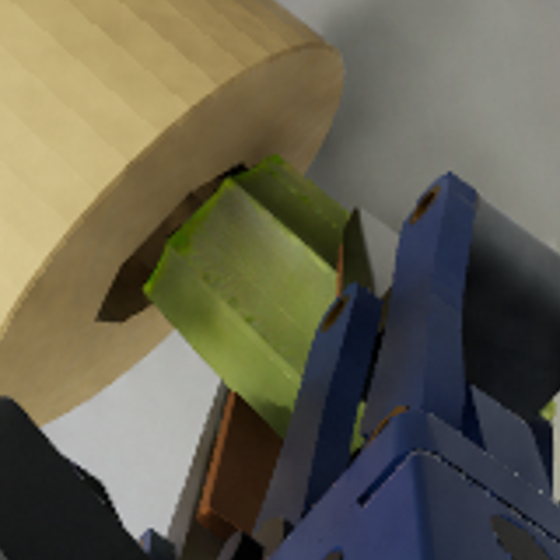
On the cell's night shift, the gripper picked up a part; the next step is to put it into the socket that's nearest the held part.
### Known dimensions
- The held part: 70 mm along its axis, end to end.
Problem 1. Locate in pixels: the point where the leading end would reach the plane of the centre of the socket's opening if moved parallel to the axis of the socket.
(208, 222)

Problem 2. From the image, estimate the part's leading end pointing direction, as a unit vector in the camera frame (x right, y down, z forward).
[-0.70, -0.64, 0.32]

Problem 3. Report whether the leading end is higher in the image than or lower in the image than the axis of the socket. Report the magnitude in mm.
Higher, 7.9 mm

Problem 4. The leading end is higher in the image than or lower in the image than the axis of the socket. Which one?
Higher

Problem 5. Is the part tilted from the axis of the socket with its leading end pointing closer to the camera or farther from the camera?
Farther

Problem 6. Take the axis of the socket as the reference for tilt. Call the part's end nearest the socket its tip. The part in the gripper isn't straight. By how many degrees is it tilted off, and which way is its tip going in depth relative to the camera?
3°, tip away from the camera

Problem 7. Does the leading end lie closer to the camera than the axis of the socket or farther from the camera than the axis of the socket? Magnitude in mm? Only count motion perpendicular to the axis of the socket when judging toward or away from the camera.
Hard to tell from this view: probably between 4.0 mm closer and 7.0 mm farther. A closer look or another angle would help.

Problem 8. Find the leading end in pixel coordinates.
(214, 227)

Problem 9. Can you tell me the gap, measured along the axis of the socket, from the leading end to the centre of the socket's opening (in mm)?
1.6 mm

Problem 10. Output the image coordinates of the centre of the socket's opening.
(178, 248)
